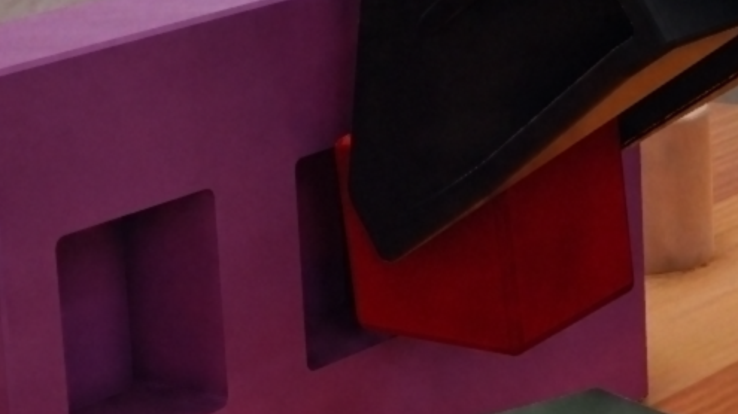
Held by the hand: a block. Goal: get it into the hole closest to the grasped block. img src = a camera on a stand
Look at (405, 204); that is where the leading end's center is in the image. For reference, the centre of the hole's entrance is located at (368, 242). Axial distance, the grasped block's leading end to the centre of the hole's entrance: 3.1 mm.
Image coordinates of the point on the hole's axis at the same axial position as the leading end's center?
(385, 244)
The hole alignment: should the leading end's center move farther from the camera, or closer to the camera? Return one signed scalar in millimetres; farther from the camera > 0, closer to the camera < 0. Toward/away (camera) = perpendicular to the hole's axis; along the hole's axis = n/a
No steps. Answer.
-3
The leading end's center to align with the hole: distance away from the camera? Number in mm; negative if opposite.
-3
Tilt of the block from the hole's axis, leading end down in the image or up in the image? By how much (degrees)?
0 degrees
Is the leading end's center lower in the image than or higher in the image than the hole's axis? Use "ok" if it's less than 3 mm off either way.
higher
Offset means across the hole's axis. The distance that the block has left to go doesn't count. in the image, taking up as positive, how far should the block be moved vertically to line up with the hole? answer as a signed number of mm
-6 mm
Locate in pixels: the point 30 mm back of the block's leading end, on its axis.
(570, 226)
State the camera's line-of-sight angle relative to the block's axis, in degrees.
51 degrees
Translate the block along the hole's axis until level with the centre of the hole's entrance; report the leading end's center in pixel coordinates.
(388, 202)
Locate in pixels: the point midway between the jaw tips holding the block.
(431, 200)
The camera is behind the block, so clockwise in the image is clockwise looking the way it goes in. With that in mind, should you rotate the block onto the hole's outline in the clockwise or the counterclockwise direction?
Rotate it in the clockwise direction.
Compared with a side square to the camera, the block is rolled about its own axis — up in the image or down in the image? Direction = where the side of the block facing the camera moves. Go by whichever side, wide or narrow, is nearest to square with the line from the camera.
down
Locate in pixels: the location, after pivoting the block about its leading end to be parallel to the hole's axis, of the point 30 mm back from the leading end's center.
(574, 227)
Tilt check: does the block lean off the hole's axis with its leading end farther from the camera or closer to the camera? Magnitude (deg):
farther, 2 degrees
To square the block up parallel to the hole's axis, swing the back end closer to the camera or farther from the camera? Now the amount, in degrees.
farther, 2 degrees
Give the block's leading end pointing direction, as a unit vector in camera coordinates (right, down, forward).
[-0.75, -0.11, 0.66]
